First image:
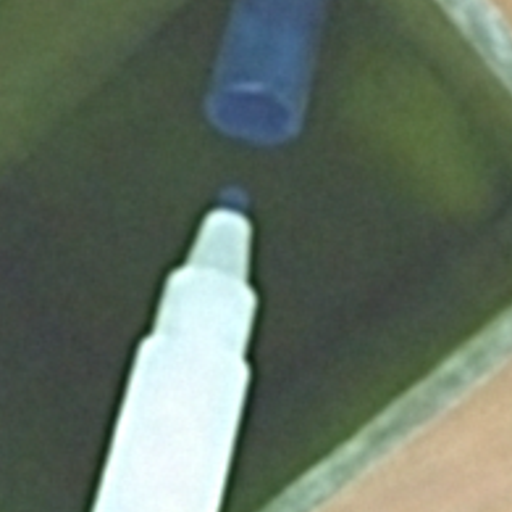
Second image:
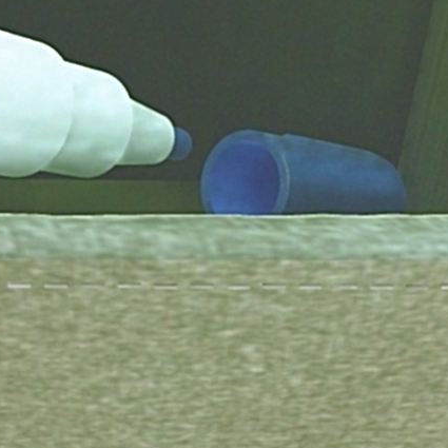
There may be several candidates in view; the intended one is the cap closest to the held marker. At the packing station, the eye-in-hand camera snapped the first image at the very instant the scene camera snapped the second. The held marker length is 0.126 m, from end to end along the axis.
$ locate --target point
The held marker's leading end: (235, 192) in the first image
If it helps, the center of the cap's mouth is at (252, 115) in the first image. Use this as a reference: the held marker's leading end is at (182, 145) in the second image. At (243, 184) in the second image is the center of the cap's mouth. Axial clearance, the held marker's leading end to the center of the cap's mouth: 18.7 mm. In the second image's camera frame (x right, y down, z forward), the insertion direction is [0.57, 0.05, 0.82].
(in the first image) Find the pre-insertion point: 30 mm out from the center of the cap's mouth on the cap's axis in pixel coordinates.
(211, 274)
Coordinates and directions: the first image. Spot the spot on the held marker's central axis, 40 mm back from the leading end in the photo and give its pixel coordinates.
(175, 434)
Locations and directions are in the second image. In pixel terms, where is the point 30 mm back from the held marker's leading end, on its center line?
(16, 107)
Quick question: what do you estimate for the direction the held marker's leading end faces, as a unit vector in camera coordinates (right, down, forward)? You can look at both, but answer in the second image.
[0.53, 0.09, 0.84]
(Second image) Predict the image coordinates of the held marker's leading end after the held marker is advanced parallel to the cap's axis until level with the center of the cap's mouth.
(268, 158)
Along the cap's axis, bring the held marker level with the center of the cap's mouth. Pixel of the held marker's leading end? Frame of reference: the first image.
(260, 95)
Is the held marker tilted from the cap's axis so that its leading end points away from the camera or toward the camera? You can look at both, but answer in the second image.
away
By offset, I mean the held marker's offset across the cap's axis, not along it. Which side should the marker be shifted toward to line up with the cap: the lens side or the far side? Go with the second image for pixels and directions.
the far side
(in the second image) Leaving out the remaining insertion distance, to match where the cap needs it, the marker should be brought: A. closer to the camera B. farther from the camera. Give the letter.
B
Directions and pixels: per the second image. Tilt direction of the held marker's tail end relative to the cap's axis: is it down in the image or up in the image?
up
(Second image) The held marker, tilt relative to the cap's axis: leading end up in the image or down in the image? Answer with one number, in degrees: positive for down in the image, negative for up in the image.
2
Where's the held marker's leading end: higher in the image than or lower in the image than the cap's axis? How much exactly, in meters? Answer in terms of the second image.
higher, 0.0040 m
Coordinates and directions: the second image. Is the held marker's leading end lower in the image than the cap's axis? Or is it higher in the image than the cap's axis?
higher
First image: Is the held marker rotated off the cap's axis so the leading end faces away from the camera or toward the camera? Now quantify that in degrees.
away, 3°
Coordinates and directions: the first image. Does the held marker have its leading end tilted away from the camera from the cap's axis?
yes
